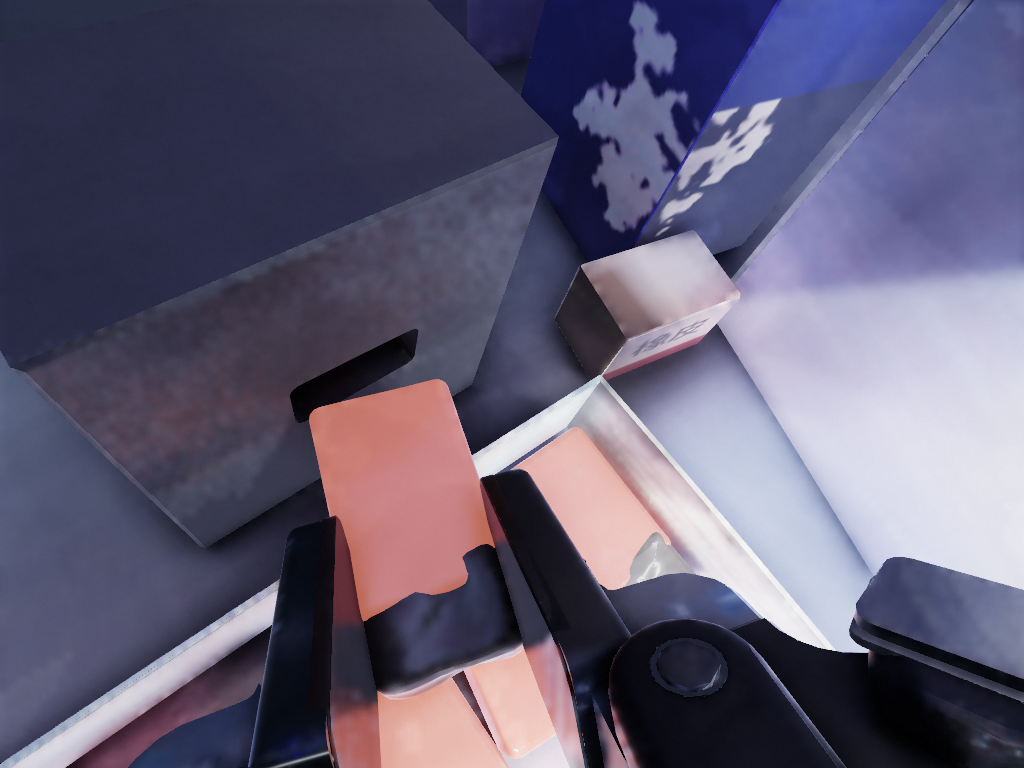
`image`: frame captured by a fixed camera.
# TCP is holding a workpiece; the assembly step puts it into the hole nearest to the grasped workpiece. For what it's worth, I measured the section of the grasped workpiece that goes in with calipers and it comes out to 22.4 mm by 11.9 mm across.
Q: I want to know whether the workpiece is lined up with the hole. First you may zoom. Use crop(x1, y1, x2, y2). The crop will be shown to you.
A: crop(160, 200, 710, 750)
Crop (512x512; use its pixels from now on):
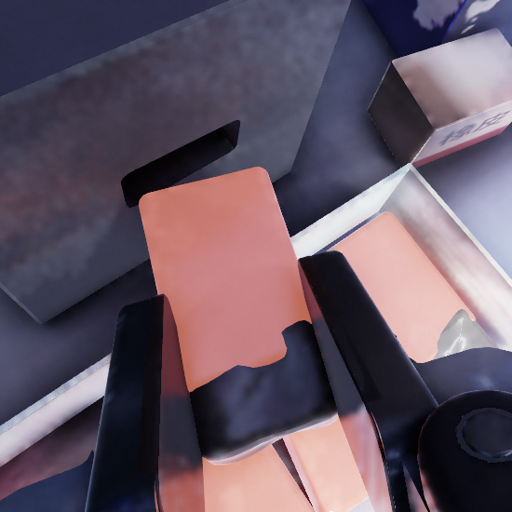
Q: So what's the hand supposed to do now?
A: Swing the workpiece's back end 18° right and 11° to the far side, pivoting on its leading end. Turn it 7° clockwise, as seen from its back end. Move the workpiece 0.8 mm to the near side. Then guide it straight in.
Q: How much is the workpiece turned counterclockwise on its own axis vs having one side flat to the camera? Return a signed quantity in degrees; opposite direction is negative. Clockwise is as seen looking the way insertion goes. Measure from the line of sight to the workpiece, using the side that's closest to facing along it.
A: 0
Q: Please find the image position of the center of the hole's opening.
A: [184, 162]
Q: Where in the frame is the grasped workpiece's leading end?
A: [205, 190]
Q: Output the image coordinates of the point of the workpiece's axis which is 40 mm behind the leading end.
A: [270, 419]
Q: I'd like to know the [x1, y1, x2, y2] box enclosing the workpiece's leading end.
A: [137, 163, 266, 219]
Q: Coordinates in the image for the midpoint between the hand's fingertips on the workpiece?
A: [247, 330]
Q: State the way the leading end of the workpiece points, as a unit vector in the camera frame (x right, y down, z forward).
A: [-0.33, -0.83, 0.45]
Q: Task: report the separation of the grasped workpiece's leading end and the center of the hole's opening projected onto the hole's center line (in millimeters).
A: 6.5 mm
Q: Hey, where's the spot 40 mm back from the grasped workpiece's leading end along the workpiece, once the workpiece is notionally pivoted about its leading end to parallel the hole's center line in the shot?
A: [344, 377]
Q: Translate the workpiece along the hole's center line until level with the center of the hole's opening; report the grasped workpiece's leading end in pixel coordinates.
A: [185, 163]
